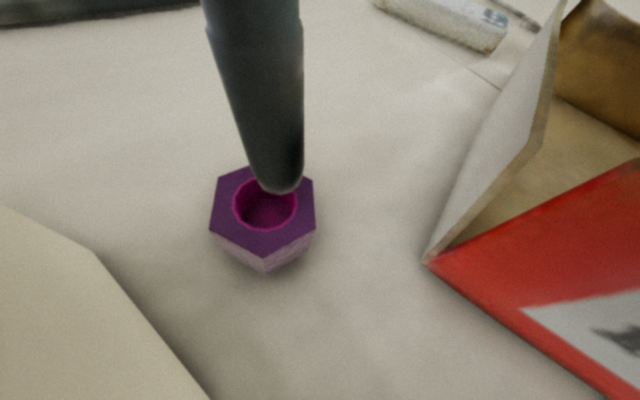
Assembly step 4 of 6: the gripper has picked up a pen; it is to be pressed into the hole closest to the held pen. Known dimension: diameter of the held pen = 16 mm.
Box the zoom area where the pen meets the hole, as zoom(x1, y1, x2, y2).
zoom(120, 0, 410, 290)
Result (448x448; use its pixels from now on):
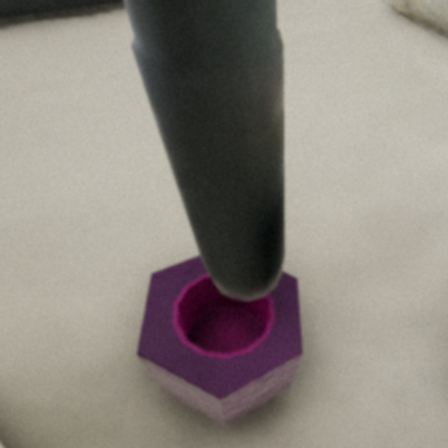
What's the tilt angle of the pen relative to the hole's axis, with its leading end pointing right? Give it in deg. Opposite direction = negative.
6
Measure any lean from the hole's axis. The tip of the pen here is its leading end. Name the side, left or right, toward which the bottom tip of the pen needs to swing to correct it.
left
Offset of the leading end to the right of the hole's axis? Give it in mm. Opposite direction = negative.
5.2
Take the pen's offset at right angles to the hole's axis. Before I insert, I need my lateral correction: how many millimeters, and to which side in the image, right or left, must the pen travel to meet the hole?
5.2 mm, left
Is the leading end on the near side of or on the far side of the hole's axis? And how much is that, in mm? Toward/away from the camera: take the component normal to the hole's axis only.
1.8 mm to the far side
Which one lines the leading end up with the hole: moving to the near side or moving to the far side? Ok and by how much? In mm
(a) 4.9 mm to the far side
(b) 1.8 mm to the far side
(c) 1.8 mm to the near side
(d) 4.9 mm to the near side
c
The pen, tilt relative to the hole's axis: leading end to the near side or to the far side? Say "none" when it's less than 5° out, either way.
none
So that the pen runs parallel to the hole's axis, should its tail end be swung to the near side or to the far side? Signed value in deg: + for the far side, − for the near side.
-2
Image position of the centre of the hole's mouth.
[225, 311]
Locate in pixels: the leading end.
[247, 275]
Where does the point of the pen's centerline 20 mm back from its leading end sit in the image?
[235, 201]
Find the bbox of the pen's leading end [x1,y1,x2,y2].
[213, 249, 281, 304]
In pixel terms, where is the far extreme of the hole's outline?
[224, 274]
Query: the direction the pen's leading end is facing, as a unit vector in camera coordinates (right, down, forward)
[-0.05, 0.52, 0.86]
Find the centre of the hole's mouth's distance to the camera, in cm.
8.4 cm
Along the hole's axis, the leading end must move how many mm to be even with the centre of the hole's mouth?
12.0 mm
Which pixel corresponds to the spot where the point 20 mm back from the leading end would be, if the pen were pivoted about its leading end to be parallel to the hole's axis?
[248, 204]
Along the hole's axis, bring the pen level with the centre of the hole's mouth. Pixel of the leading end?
[247, 304]
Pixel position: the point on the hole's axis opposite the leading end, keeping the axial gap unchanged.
[222, 282]
